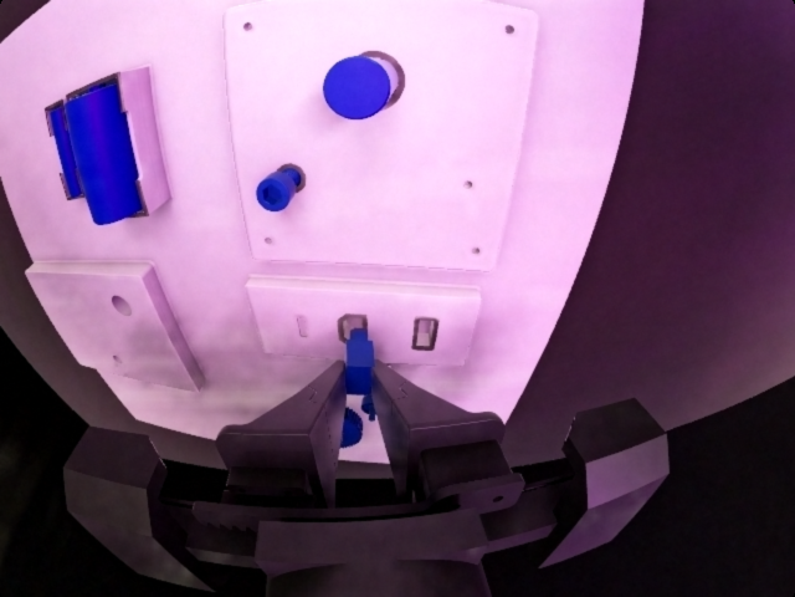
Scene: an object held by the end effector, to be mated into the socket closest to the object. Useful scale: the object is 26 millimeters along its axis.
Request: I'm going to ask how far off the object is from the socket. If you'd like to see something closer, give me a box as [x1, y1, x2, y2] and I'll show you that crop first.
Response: [300, 280, 430, 410]
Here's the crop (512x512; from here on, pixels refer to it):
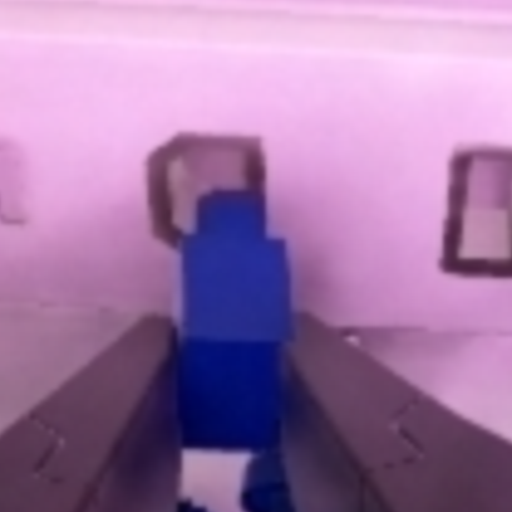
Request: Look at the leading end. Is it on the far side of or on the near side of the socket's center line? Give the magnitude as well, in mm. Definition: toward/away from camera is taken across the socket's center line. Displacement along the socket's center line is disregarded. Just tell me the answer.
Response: Near side, 0.7 mm
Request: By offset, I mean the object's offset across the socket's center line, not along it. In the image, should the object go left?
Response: Yes
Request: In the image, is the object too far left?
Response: No
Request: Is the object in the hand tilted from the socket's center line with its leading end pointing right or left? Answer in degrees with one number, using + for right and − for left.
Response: -8
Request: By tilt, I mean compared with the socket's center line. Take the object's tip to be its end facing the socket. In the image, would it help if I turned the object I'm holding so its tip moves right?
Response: Yes
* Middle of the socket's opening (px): (206, 200)
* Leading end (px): (222, 235)
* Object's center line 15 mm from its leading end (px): (226, 324)
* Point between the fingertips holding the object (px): (232, 337)
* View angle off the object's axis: 45 degrees
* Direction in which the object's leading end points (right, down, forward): [-0.12, -0.62, 0.78]
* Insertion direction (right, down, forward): [0.03, -0.63, 0.78]
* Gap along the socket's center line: 6.4 mm
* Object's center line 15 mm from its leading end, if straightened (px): (208, 325)
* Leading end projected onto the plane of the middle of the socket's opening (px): (228, 200)
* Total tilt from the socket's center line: 8 degrees
